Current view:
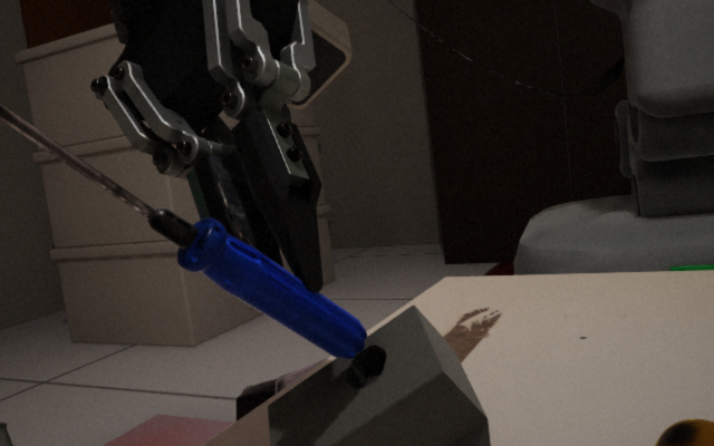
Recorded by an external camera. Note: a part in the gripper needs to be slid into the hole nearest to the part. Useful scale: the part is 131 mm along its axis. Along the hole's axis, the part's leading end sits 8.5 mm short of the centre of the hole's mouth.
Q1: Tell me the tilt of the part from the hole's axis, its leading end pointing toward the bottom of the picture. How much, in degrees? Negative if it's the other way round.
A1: -9
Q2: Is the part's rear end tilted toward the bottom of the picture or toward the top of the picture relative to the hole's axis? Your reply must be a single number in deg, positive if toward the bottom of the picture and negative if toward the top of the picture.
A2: 9
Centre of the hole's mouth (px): (366, 366)
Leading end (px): (356, 344)
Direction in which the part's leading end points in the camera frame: [0.66, 0.53, 0.53]
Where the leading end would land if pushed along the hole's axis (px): (371, 358)
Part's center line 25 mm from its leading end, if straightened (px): (309, 298)
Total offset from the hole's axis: 3.2 mm
